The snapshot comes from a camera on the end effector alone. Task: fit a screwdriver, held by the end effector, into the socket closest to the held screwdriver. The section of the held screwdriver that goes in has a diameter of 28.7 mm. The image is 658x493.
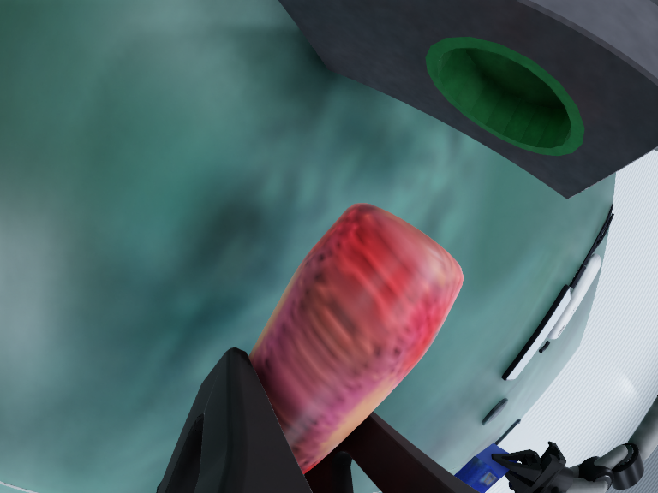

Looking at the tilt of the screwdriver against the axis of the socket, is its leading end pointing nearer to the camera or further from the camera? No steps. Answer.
further

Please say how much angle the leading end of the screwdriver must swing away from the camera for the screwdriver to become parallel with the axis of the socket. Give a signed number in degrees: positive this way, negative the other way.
-7.4
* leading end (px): (411, 235)
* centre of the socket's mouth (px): (502, 101)
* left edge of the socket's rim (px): (436, 65)
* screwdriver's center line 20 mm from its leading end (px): (353, 321)
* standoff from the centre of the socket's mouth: 34.3 mm
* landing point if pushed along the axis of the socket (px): (494, 96)
